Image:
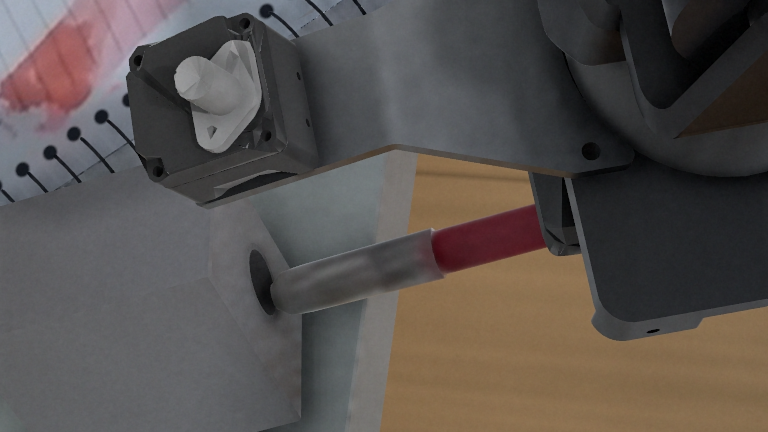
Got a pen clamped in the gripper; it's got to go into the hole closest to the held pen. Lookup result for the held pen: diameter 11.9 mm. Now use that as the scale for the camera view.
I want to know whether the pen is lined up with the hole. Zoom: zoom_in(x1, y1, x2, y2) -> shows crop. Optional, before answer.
zoom_in(200, 200, 420, 420)
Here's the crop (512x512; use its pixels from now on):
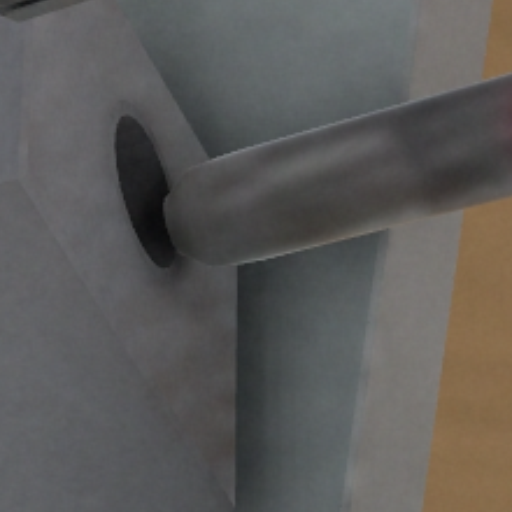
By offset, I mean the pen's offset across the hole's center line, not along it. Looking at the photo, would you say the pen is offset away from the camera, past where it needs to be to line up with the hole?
Yes
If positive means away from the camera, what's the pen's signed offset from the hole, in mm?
+2.4 mm
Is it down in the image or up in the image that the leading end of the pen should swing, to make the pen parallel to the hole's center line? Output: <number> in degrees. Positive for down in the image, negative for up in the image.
0
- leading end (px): (169, 226)
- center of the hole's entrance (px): (145, 191)
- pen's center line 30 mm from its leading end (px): (452, 150)
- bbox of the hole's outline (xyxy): [114, 114, 176, 268]
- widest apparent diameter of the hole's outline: 158 px
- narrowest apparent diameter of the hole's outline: 47 px
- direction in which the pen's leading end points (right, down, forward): [-0.94, 0.26, 0.23]
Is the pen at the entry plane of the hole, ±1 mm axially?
yes
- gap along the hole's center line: 0.7 mm
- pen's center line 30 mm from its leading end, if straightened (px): (451, 149)
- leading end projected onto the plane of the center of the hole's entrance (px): (163, 228)
